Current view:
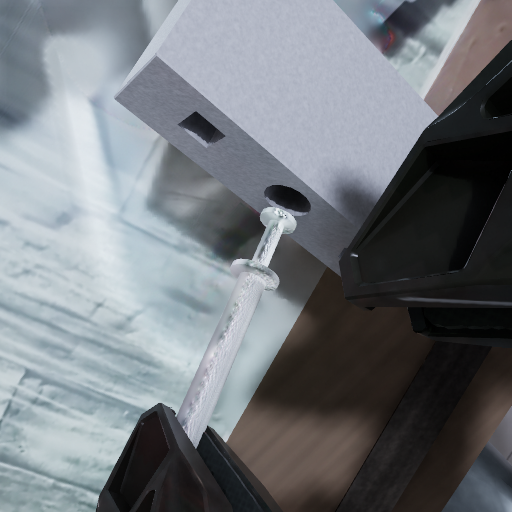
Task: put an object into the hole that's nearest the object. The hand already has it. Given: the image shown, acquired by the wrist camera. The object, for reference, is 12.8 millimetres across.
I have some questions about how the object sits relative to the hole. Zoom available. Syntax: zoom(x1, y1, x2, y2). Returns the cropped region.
zoom(150, 80, 410, 340)
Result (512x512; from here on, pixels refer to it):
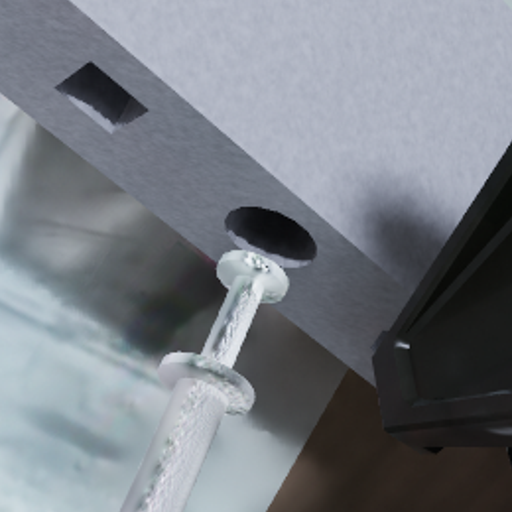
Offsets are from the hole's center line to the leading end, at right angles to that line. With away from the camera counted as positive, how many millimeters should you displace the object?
3.9 mm
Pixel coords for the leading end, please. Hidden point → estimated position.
(254, 272)
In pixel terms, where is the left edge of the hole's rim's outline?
(224, 218)
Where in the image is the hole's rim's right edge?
(315, 257)
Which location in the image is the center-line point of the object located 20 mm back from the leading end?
(200, 398)
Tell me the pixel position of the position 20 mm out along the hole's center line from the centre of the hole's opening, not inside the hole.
(219, 355)
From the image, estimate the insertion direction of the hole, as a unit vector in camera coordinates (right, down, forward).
[0.37, -0.83, 0.41]
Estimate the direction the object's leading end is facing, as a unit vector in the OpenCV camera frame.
[0.36, -0.83, 0.43]
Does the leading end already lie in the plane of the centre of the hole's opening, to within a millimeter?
no
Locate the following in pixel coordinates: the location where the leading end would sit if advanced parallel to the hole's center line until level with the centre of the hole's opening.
(275, 224)
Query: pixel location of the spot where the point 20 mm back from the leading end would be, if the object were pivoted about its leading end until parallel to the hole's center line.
(199, 398)
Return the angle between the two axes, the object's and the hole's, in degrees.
1
